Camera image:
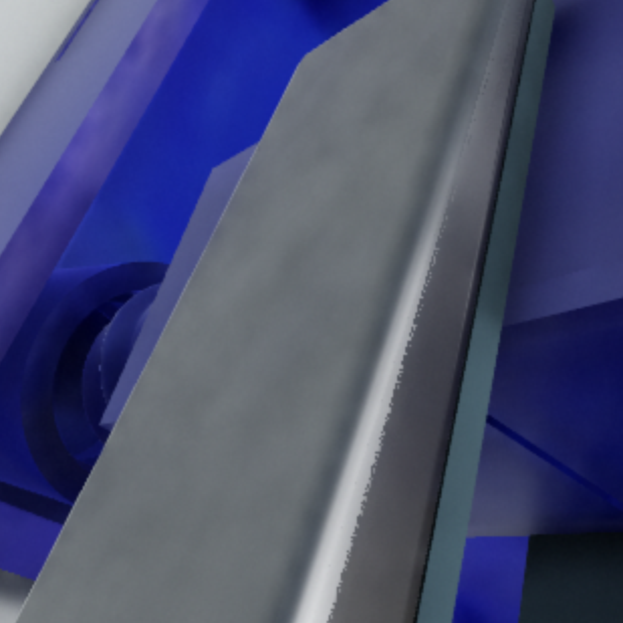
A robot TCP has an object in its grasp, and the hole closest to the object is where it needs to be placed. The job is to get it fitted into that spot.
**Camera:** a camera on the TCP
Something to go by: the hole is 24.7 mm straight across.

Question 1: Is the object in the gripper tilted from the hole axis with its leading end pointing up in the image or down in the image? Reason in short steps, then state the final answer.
Leading end at [156, 386]
50 mm back along its center line: [442, 305]
If it were straight, that would be at [463, 418]
The difference has a component of 109.6 px up in the image
At about 11.65 px/mm, that's 109.6 / 11.65 = 9.4 mm
Its rear end leans asin(9.4 / 50) = 11° that way, so its leading end points down in the image
Answer: Down
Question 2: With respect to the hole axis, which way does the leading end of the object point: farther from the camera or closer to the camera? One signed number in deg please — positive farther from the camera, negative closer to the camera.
+3
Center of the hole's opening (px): [145, 385]
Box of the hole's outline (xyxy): [52, 290, 224, 485]
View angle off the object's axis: 30°
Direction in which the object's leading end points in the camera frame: [-0.69, 0.29, 0.67]
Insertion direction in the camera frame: [-0.72, 0.10, 0.69]
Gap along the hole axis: 3.2 mm
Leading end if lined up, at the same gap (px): [158, 386]
